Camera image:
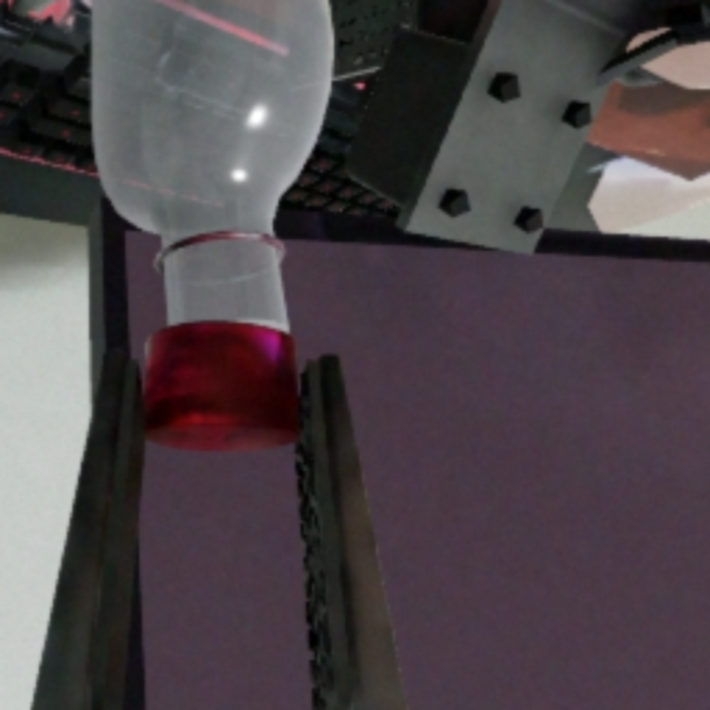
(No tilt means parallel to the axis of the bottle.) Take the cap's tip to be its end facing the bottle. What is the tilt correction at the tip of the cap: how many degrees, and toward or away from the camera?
2° toward the camera
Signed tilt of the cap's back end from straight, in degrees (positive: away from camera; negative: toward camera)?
-2°
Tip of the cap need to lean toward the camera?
Yes
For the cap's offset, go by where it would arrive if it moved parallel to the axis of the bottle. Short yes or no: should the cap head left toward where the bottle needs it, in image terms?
No
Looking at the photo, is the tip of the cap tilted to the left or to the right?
To the right.
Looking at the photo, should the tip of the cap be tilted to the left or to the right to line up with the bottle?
To the left.
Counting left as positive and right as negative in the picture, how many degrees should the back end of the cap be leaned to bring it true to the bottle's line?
-6°
